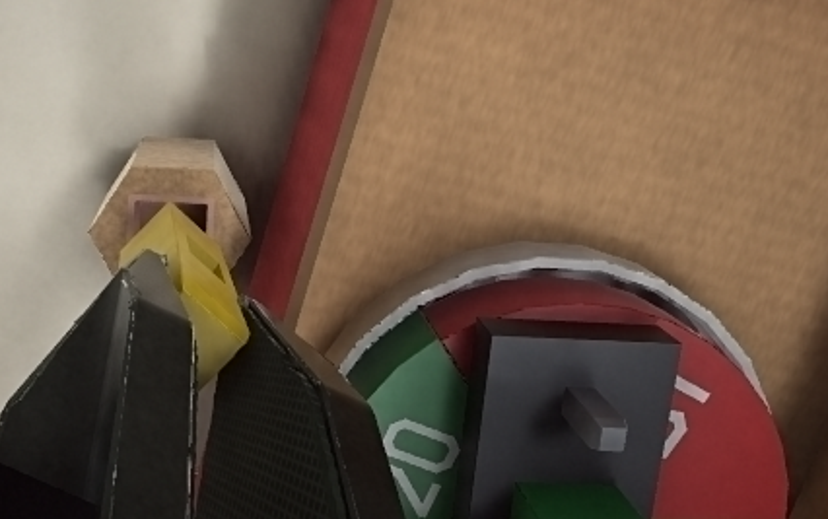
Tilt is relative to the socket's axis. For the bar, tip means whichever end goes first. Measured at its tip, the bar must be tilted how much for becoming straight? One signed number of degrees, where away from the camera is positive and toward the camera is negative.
-3°
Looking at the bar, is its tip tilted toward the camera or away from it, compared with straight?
away
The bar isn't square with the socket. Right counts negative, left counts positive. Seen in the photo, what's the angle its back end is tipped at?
-6°
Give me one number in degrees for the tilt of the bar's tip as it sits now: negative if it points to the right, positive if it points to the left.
+6°
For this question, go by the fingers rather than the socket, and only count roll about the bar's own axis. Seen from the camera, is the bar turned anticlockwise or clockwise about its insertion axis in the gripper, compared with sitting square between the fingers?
Clockwise
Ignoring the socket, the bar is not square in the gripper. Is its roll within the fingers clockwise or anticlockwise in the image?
Clockwise
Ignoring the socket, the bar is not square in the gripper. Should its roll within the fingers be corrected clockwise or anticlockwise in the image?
Anticlockwise
